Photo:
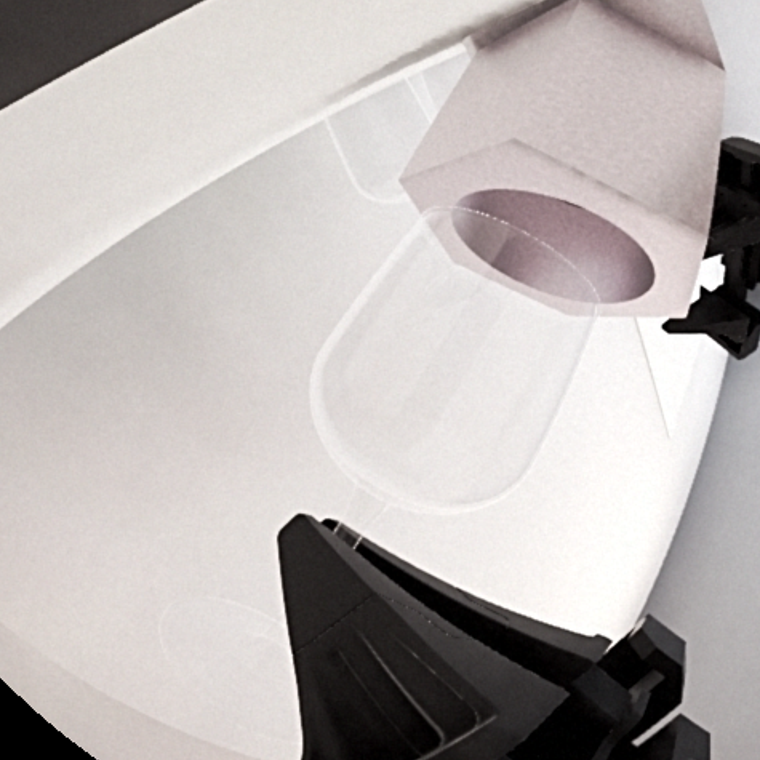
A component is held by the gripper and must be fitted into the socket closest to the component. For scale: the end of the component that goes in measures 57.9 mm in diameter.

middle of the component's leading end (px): [507, 270]
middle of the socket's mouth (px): [550, 255]
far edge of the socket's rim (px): [533, 288]
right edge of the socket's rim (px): [647, 292]
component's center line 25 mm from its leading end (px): [460, 350]
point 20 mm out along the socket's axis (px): [525, 320]
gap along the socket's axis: 9.2 mm
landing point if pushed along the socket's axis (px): [519, 241]
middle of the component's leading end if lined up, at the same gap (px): [539, 284]
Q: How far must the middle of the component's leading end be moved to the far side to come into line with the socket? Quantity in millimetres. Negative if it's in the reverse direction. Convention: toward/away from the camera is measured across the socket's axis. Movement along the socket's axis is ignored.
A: 1.0
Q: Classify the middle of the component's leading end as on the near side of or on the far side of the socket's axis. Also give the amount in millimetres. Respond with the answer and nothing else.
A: 1.0 mm to the near side
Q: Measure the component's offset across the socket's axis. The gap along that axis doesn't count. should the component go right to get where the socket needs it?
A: yes
